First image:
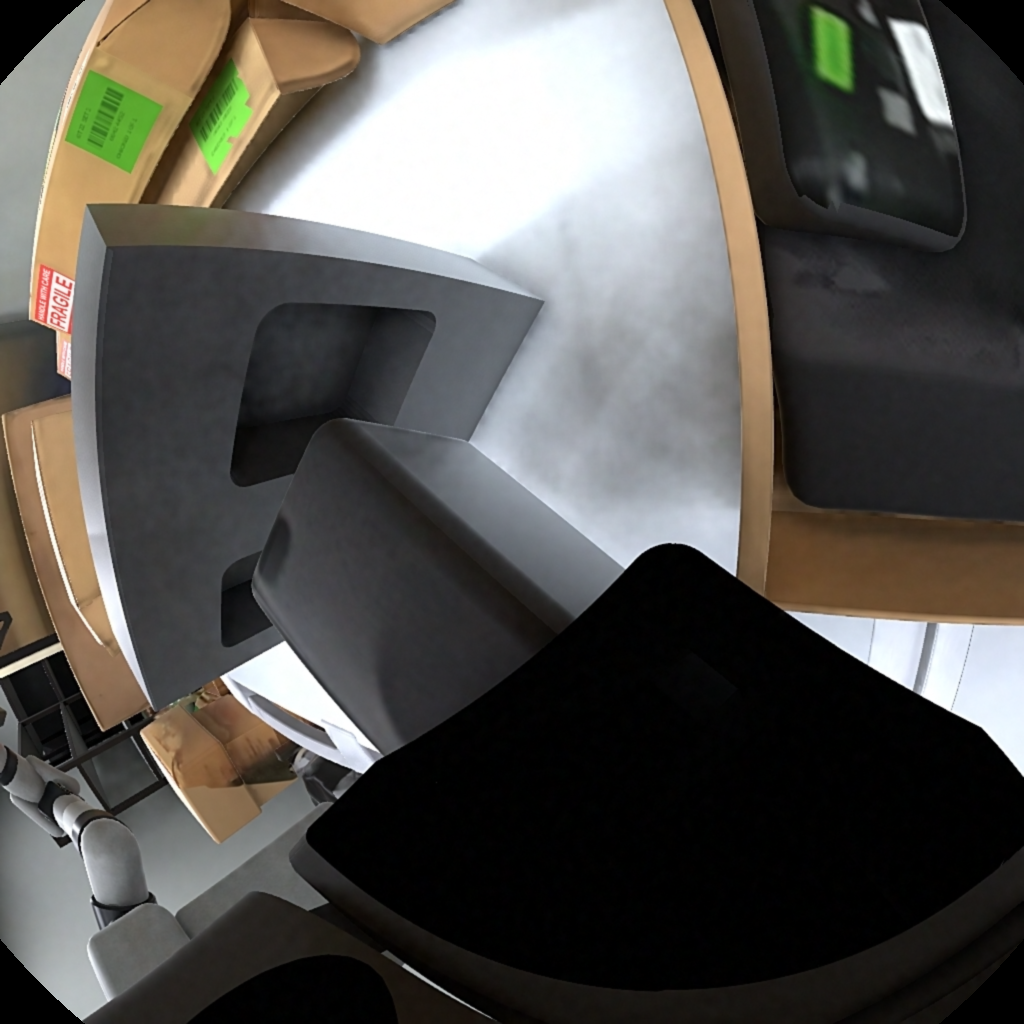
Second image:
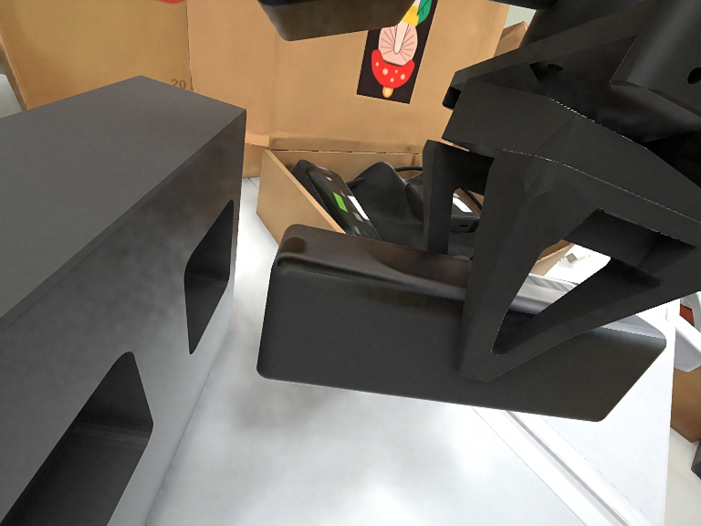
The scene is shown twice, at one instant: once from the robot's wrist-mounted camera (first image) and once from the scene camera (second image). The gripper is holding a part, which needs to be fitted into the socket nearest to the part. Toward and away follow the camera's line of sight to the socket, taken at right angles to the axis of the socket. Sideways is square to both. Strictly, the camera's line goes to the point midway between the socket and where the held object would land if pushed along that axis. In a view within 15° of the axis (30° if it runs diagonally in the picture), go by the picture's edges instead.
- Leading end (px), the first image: [358, 504]
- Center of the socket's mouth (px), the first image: [336, 393]
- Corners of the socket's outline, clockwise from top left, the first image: [263, 302], [443, 312], [383, 449], [227, 492]
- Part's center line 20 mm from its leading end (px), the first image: [416, 562]
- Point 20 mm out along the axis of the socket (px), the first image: [384, 437]
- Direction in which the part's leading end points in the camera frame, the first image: [-0.74, -0.61, 0.30]
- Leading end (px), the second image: [271, 295]
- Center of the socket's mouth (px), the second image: [212, 276]
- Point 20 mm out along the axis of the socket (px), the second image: [258, 287]
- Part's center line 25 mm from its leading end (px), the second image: [332, 305]
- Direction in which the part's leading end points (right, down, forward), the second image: [-0.97, -0.18, -0.17]
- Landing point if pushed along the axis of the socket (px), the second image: [200, 279]
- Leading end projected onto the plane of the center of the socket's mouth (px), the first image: [295, 436]
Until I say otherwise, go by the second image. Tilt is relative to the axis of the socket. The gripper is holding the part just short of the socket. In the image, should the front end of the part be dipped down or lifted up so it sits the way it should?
up
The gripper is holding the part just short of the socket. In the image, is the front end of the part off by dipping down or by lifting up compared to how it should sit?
down
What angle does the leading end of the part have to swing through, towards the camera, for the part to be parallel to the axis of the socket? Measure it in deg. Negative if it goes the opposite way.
0
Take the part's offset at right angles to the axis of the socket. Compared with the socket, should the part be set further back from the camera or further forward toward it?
Further back
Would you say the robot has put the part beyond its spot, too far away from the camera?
No
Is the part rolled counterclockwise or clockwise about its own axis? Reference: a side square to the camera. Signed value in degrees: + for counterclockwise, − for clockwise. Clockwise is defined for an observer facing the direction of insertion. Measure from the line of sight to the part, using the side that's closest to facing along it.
33
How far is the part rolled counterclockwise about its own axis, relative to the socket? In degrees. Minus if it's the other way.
-15
